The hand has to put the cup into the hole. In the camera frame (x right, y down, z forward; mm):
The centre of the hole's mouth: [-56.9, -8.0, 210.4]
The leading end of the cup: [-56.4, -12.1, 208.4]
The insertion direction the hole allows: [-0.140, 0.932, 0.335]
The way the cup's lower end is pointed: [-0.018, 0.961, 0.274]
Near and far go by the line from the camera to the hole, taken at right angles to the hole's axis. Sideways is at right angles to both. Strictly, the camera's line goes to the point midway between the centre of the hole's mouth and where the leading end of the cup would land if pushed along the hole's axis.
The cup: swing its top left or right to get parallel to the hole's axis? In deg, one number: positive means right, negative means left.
6
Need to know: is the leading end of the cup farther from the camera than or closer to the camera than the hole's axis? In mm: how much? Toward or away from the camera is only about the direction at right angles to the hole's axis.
0.4 mm closer
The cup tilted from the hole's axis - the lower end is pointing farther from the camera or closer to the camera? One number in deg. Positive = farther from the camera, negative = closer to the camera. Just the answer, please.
-5
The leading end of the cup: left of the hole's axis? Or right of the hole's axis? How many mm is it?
0.2 mm left
